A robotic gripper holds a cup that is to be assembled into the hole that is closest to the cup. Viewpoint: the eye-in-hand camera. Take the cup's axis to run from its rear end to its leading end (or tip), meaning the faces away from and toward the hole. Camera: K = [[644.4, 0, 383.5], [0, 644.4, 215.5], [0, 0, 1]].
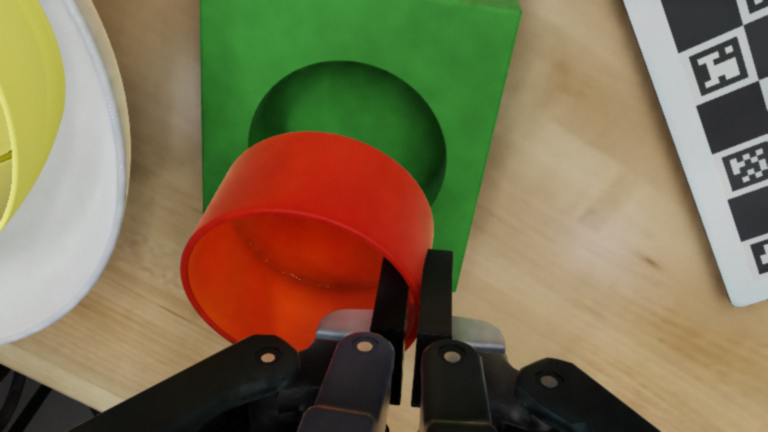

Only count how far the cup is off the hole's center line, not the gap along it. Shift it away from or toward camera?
Toward
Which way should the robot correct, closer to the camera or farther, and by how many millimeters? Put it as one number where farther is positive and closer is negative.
-2.8 mm
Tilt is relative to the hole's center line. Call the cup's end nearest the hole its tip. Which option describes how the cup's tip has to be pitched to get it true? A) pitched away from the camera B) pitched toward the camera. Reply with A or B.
A
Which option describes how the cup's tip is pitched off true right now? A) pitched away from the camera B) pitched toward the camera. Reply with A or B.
B
